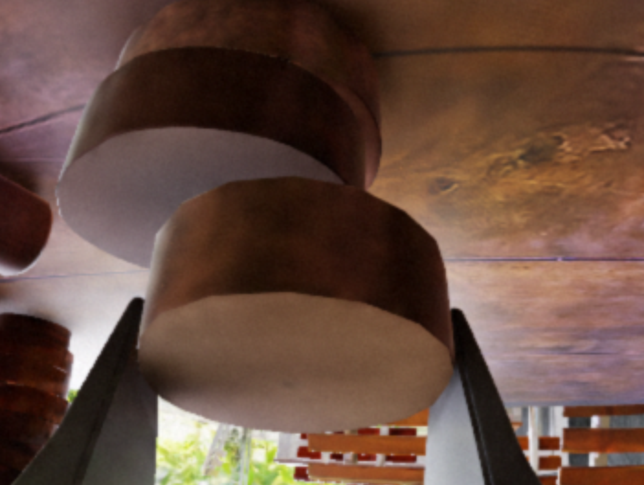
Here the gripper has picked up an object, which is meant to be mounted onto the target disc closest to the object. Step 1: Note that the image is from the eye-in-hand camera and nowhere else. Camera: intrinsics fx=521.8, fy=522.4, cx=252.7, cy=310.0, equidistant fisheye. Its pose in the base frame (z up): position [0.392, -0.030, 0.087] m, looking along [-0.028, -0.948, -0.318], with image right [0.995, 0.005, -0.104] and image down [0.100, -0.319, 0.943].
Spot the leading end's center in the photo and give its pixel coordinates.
(296, 285)

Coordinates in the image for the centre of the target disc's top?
(213, 229)

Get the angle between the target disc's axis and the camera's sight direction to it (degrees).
63°

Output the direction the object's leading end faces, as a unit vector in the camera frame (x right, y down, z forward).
[0.08, -0.87, 0.48]

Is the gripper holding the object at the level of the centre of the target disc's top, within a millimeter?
no

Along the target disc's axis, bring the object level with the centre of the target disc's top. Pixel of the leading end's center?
(301, 216)

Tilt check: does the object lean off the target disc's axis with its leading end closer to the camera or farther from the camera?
farther

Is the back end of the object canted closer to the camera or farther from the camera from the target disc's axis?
closer

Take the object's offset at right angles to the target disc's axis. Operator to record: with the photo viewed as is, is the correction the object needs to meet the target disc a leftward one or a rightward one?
Leftward

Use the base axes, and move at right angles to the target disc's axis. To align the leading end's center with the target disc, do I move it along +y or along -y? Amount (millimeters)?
-y, 9.0 mm

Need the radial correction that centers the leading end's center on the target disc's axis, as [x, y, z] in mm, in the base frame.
[-17.2, -9.0, 0.0]

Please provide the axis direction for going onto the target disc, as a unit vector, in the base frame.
[0.00, 0.00, -1.00]

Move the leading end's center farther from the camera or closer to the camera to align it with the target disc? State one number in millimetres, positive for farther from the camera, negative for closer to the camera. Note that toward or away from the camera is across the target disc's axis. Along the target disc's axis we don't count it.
9.8

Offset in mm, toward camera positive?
9.8 mm

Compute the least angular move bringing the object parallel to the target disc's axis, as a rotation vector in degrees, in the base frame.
[10, -1, 0]
